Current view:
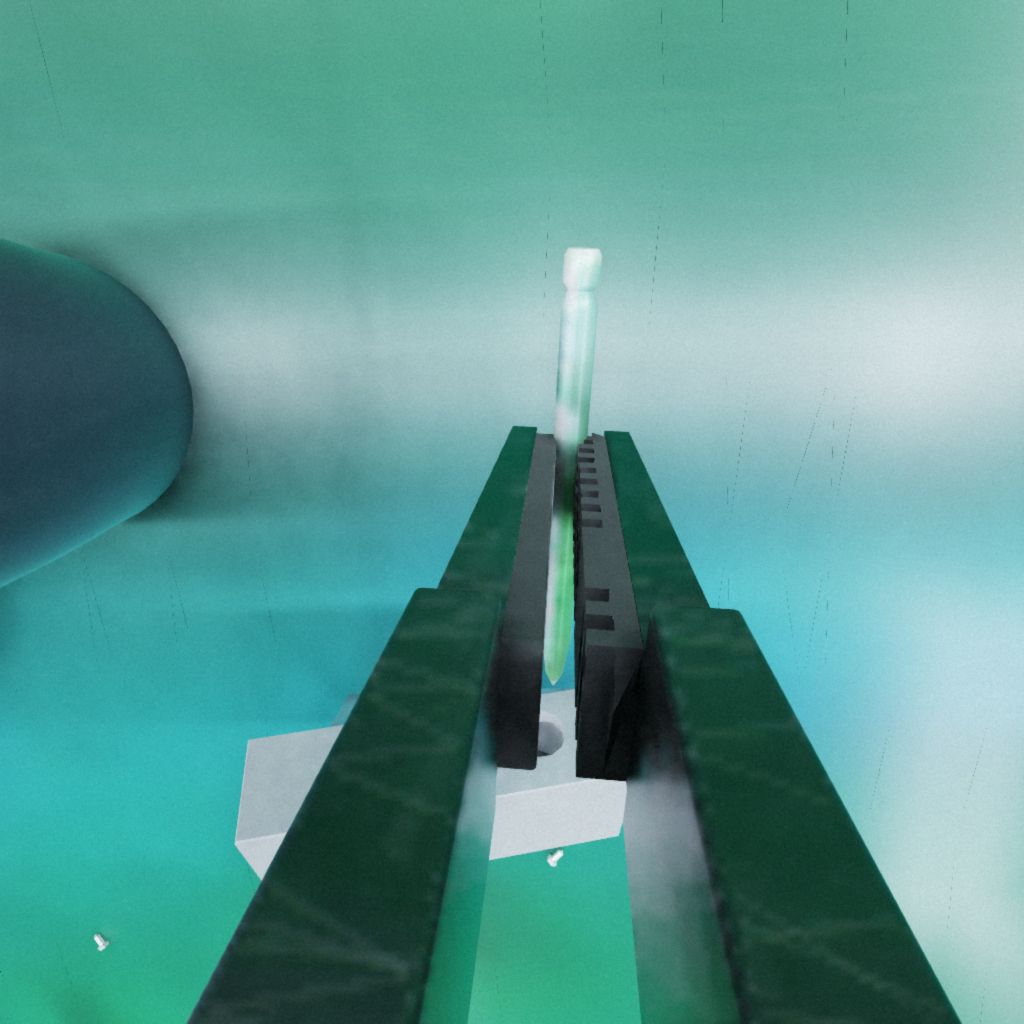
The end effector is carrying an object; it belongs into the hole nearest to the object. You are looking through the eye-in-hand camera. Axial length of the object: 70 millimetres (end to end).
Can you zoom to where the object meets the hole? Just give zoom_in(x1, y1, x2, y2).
zoom_in(350, 510, 670, 830)
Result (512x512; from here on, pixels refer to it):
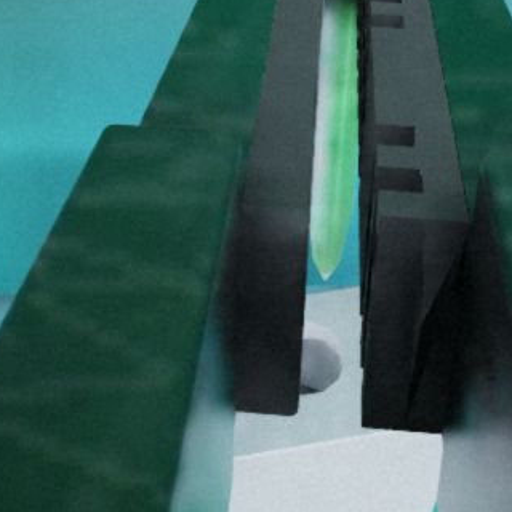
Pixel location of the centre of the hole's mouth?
[304, 356]
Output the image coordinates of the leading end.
[325, 281]
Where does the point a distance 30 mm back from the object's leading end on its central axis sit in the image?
[342, 33]
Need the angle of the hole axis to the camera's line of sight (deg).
28°
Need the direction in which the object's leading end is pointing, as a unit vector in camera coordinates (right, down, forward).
[-0.03, 0.90, 0.43]
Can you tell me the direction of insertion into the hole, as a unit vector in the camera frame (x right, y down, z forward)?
[-0.01, 0.73, 0.68]
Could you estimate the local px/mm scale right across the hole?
8.4
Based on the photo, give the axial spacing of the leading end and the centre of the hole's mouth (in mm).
16.9 mm
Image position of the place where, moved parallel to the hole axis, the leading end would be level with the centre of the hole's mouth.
[318, 359]
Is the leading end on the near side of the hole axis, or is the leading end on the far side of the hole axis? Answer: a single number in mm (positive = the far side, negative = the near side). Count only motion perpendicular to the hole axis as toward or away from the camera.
-0.2
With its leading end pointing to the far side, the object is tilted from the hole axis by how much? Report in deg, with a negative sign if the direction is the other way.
-17
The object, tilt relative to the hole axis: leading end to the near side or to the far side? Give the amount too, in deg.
Near side, 17°
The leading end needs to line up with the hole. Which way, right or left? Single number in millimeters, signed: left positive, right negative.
1.6
